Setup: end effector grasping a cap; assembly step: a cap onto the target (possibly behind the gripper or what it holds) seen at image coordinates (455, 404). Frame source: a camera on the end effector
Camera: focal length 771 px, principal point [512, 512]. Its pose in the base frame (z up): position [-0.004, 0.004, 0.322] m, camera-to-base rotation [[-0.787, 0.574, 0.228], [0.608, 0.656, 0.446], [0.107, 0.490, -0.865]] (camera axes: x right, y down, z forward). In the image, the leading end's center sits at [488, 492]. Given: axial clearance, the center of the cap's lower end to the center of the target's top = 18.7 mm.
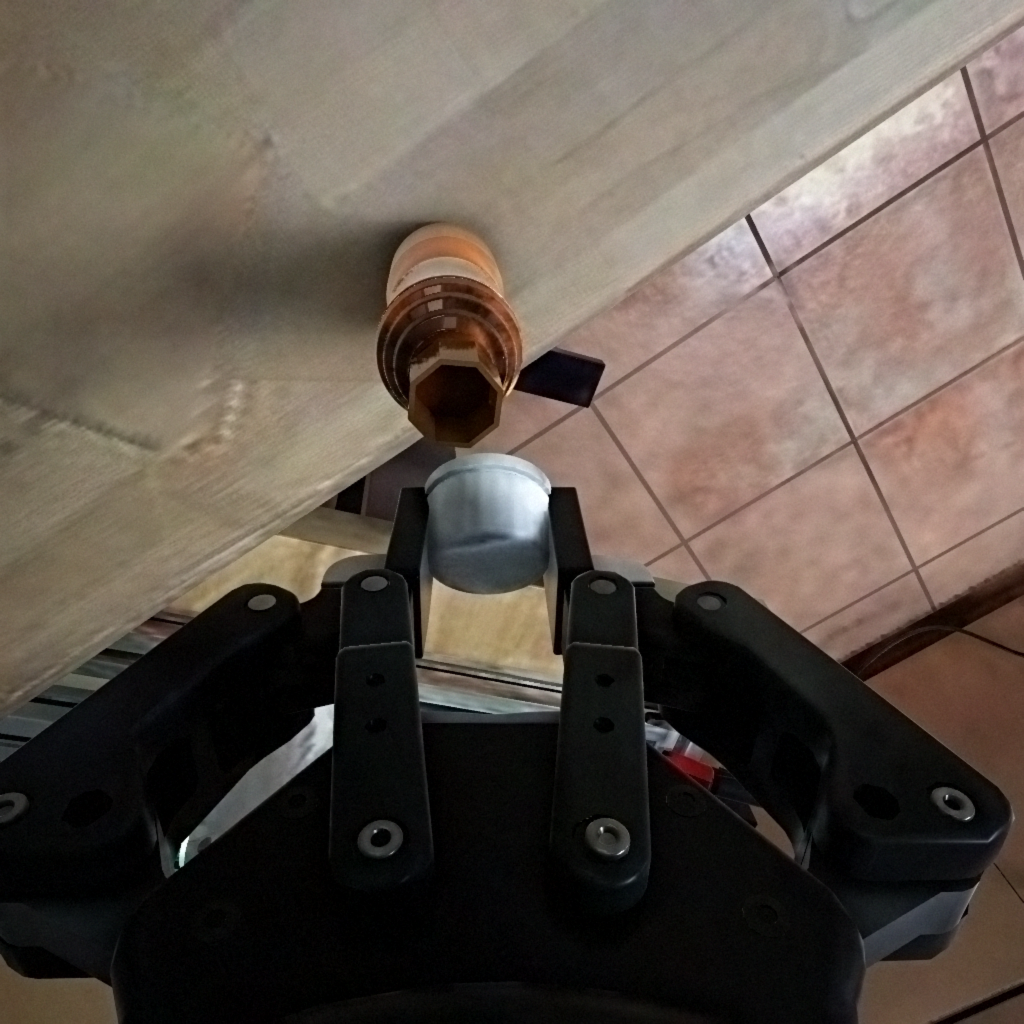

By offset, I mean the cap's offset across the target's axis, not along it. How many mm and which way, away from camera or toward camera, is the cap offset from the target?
15.4 mm away from the camera.

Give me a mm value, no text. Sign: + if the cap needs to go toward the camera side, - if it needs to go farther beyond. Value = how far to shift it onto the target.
15.4

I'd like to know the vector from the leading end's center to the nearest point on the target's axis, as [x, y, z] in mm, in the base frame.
[-4.1, -15.5, 0.0]

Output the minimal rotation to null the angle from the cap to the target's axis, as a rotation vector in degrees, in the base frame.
[17, -19, 0]

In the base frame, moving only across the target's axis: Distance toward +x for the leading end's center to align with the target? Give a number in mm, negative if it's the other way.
-4.1

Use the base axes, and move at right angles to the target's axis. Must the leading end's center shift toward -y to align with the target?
yes

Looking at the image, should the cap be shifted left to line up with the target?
Yes

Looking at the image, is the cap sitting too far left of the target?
No

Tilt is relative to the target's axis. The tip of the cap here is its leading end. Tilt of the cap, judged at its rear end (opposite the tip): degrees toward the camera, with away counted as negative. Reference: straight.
-25°

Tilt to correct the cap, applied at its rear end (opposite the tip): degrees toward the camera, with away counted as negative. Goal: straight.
25°

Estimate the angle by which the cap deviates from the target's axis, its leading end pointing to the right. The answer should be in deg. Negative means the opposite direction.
7

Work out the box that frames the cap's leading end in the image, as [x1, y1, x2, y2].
[424, 452, 551, 528]

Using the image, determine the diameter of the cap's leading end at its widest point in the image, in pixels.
127

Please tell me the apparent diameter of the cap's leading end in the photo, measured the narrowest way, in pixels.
76

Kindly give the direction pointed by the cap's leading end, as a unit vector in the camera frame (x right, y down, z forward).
[-0.02, -0.81, 0.58]

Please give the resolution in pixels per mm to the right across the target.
4.1

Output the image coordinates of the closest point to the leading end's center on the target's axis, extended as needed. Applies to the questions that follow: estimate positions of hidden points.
[459, 435]

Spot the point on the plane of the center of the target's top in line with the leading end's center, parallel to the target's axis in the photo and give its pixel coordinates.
[482, 458]
